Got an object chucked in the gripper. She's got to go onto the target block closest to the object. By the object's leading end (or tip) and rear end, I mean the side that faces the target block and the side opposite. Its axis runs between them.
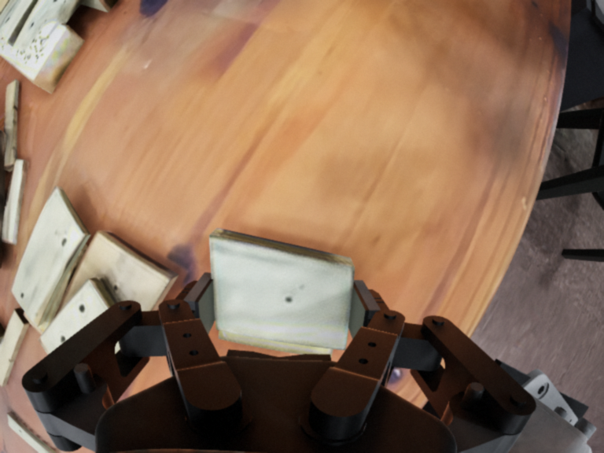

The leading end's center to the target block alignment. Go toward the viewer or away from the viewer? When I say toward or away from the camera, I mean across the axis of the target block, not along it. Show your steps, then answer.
Leading end at (282, 287), target block at (279, 318)
Gap along the axis ≈ 7.1 mm
Pushed straight on, it lands at (282, 283)
Its miss has a component of 34.8 px toward the viewer
Scale that way ≈ 1.76 px/mm
Offset = 34.8 / 1.76 = 19.8 mm
Answer: Away

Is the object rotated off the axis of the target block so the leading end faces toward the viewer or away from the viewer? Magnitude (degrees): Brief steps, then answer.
If it were straight, the object would be seen about 13° from end-on
It's seen about 20° from end-on
Its rear end leans 20 - 13 = 7° away from the viewer, so its leading end points toward the viewer
Answer: 7 degrees toward

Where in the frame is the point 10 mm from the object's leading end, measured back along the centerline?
(281, 294)

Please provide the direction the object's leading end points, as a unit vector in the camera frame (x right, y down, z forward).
[-0.04, -0.15, 0.99]
